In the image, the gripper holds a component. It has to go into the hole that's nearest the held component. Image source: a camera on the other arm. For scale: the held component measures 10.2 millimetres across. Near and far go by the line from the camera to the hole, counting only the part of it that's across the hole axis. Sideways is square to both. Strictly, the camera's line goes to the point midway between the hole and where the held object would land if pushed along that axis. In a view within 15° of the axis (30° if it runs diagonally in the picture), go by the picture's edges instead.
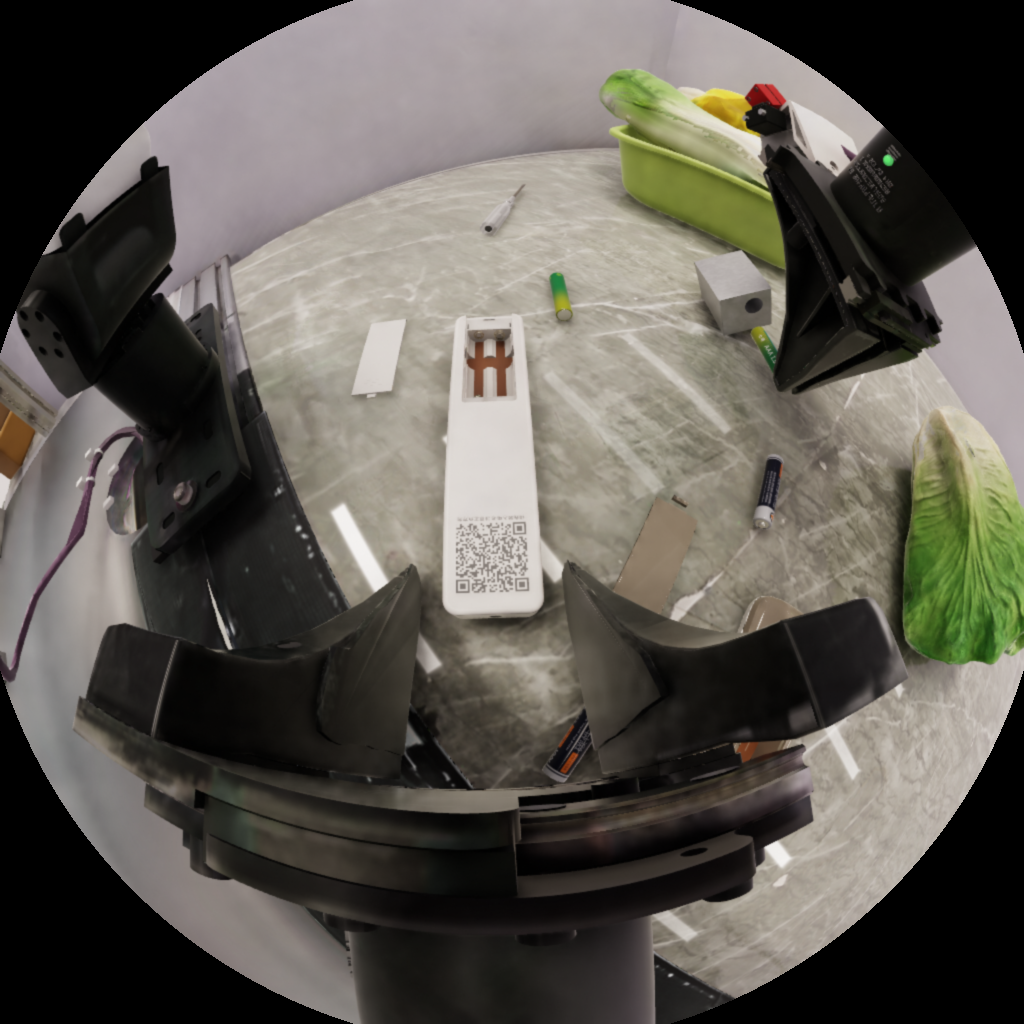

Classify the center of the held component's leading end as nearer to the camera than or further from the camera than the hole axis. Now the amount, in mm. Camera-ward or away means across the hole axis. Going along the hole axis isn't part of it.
Further, 2.2 mm
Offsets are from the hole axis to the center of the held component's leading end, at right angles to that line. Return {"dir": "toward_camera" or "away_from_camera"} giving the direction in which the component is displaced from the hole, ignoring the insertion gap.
{"dir": "away_from_camera"}
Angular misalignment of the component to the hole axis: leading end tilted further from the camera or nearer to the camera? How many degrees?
Further, 0.1 deg
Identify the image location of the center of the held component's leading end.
(757, 331)
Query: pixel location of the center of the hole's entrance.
(753, 305)
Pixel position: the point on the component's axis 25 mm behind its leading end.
(774, 360)
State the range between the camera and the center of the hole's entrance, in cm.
27.0 cm
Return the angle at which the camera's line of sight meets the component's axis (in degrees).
51.0 deg
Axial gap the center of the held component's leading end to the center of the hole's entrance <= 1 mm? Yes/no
No
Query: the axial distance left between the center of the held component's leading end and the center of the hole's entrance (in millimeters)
18.5 mm
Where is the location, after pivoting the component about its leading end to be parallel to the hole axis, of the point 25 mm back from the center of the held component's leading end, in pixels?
(773, 360)
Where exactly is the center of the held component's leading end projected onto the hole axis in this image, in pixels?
(765, 324)
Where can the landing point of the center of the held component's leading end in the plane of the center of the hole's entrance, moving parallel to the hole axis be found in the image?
(745, 312)
